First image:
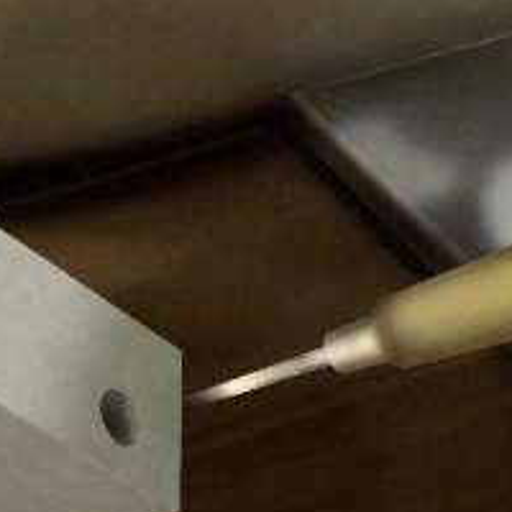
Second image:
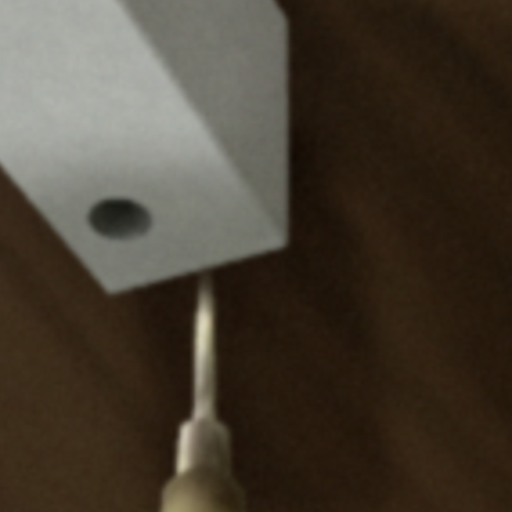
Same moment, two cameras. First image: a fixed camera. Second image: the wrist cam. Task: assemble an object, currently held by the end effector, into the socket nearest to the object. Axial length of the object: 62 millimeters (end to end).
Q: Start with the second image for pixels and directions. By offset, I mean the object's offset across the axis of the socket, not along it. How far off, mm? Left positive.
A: -7.7 mm

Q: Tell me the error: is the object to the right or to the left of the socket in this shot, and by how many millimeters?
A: To the right, 7.7 millimeters

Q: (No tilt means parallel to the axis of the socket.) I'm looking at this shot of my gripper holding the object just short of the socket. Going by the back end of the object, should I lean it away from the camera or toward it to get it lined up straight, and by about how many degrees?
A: Toward the camera, 2°

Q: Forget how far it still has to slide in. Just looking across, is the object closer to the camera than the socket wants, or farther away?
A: farther away

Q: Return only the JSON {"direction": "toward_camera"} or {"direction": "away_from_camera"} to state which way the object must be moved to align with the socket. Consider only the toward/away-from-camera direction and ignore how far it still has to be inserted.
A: {"direction": "toward_camera"}

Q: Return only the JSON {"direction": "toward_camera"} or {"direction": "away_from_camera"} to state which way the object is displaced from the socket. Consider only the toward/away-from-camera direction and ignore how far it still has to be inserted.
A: {"direction": "away_from_camera"}
